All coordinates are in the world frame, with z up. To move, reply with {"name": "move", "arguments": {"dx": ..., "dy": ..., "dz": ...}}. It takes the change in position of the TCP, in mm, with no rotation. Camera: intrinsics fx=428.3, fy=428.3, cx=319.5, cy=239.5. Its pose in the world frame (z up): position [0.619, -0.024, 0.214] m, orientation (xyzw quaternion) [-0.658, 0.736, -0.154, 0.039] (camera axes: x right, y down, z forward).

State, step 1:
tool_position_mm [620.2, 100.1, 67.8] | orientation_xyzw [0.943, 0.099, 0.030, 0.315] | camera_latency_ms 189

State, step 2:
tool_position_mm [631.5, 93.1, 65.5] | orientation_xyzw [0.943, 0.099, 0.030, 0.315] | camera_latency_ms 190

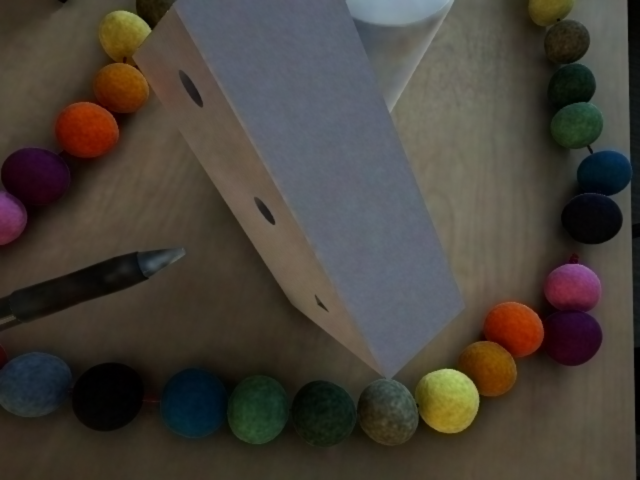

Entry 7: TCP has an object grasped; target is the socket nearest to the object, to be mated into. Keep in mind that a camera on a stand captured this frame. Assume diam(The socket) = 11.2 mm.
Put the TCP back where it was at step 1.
{"name": "move", "arguments": {"dx": -11.3, "dy": 7.0, "dz": 2.3}}
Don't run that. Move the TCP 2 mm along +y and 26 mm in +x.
{"name": "move", "arguments": {"dx": 26.0, "dy": 2.0, "dz": 0.0}}
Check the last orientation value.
[0.943, 0.099, 0.030, 0.315]
